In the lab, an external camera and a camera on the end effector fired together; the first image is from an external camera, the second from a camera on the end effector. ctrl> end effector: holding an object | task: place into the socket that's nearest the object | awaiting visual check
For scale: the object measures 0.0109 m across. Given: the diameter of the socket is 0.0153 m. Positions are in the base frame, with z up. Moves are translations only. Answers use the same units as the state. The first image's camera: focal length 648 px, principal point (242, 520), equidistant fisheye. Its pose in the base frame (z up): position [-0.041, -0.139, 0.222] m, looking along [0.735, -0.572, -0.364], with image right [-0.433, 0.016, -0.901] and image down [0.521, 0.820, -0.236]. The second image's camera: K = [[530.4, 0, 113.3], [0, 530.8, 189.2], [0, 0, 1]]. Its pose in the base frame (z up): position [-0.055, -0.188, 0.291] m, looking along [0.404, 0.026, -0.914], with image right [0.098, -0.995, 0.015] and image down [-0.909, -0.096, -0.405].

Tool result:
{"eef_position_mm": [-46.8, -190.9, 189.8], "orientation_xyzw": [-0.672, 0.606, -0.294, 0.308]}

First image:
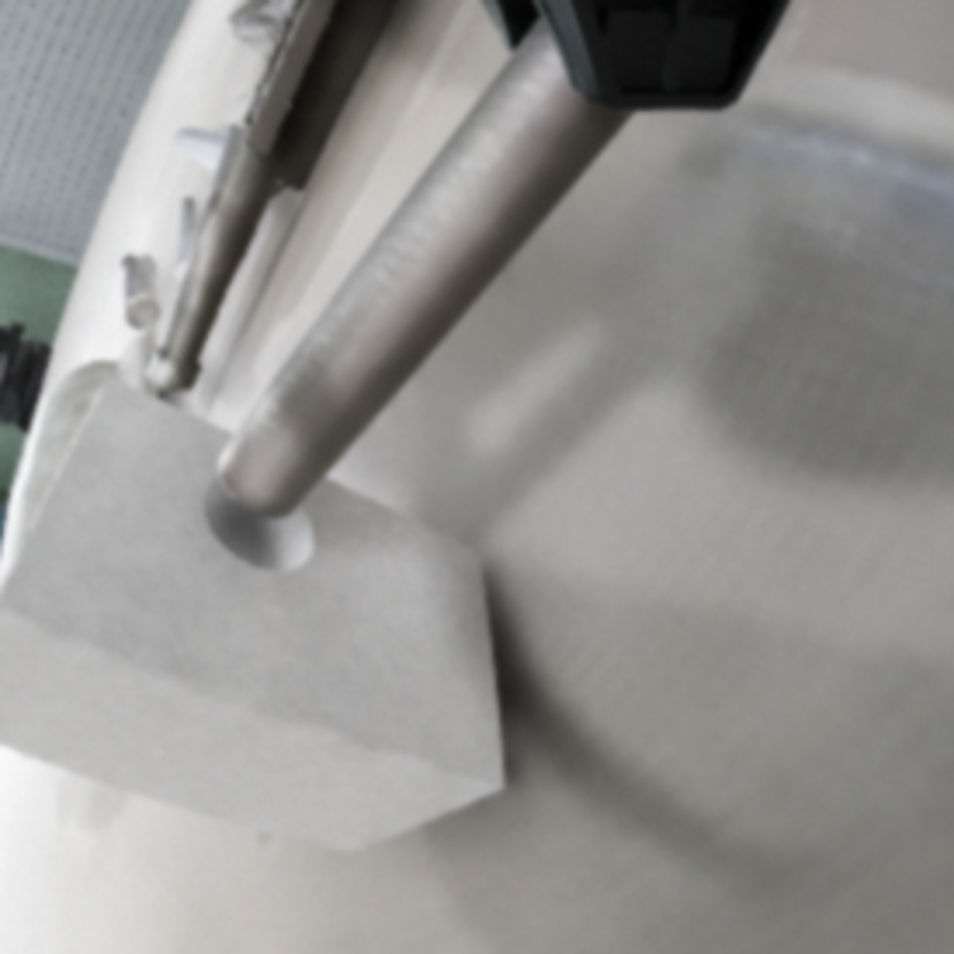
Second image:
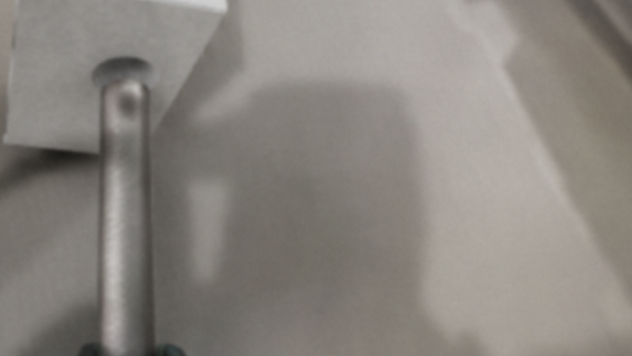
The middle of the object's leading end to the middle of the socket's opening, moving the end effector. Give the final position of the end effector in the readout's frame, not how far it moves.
[-41.2, -190.5, 186.6]
